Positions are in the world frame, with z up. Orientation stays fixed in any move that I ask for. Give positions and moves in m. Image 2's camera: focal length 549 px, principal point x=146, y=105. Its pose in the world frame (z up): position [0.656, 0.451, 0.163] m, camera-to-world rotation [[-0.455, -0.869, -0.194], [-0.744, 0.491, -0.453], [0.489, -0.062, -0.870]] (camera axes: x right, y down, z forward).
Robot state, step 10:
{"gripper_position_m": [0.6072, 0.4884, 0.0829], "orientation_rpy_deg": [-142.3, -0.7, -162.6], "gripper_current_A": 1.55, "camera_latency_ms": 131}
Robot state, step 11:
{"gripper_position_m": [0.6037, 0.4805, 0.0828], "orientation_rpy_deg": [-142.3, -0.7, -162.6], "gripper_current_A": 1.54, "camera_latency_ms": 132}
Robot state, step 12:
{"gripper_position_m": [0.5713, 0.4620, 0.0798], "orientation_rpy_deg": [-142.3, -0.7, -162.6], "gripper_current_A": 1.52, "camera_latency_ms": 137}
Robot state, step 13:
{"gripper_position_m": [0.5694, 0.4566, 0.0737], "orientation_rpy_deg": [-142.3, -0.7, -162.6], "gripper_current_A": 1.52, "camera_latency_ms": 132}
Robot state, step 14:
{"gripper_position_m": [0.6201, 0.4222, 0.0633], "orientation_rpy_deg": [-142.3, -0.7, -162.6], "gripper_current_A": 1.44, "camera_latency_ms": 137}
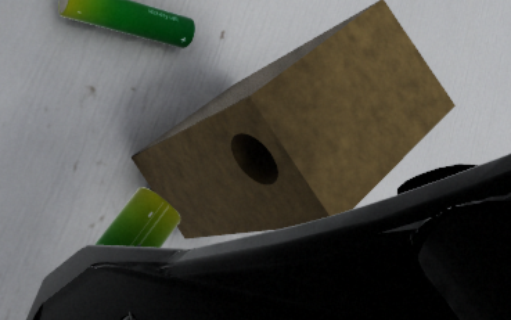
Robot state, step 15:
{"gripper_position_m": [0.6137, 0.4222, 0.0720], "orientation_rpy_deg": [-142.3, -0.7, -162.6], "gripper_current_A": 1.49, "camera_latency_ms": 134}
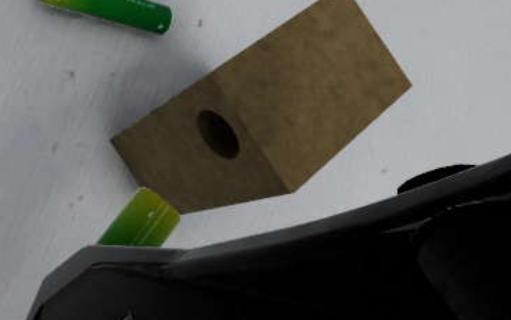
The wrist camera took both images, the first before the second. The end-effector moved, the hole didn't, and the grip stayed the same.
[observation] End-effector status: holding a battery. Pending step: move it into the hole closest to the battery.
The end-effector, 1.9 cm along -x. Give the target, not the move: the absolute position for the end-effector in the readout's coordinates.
[0.5947, 0.4222, 0.0720]
